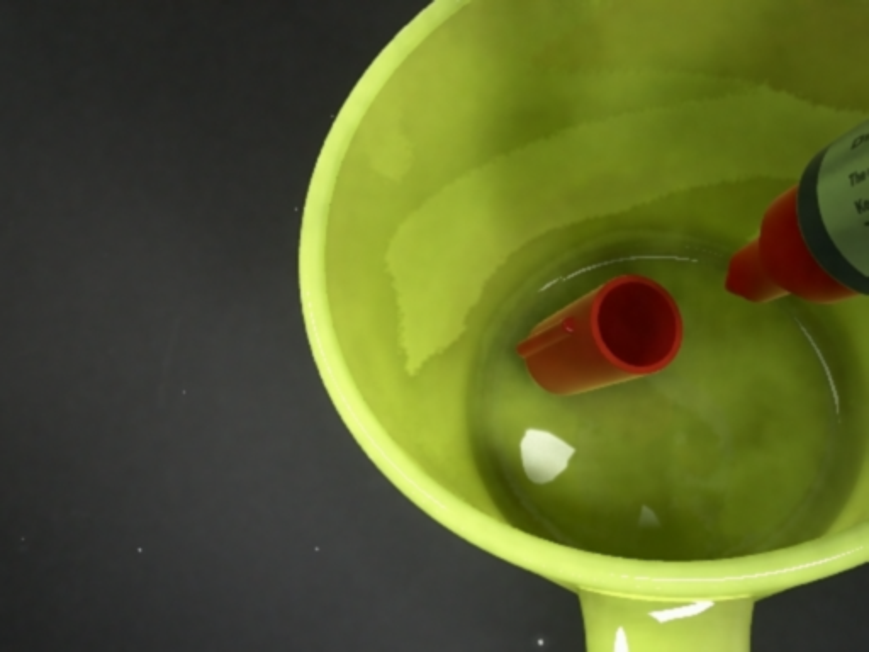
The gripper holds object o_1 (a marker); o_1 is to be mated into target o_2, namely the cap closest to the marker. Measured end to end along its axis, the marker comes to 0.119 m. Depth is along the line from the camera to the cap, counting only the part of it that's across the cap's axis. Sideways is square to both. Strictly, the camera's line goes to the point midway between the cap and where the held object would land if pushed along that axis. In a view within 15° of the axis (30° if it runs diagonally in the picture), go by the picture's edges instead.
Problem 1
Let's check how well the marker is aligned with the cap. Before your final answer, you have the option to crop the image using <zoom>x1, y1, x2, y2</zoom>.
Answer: <zoom>429, 90, 869, 530</zoom>
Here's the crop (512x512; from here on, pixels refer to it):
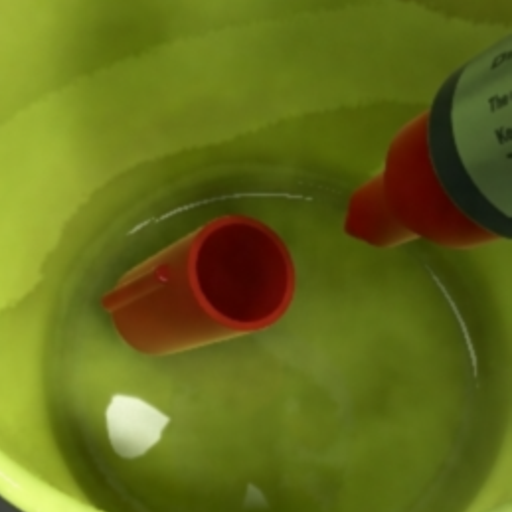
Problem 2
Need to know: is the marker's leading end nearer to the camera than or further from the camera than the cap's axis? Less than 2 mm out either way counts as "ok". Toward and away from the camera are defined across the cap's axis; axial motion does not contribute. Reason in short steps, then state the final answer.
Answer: Leading end at (348, 229), cap at (242, 272)
Gap along the axis ≈ 30.0 mm
Pushed straight in, it lands at (226, 280)
Its miss has a component of 18.0 px nearer to the camera
Scale that way ≈ 5.87 px/mm
Offset = 18.0 / 5.87 = 3.1 mm
Final answer: nearer
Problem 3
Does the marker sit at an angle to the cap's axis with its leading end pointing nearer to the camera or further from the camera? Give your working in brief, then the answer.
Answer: If it were straight, the marker would be seen about 38° from end-on
It's seen about 35° from end-on
Its tail end leans 38 - 35 = 3° nearer to the camera, so its leading end points further from the camera
Final answer: further
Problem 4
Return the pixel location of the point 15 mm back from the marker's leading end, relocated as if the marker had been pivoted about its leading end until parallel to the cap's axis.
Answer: (436, 193)
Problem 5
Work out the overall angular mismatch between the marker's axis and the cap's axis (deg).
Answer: 3
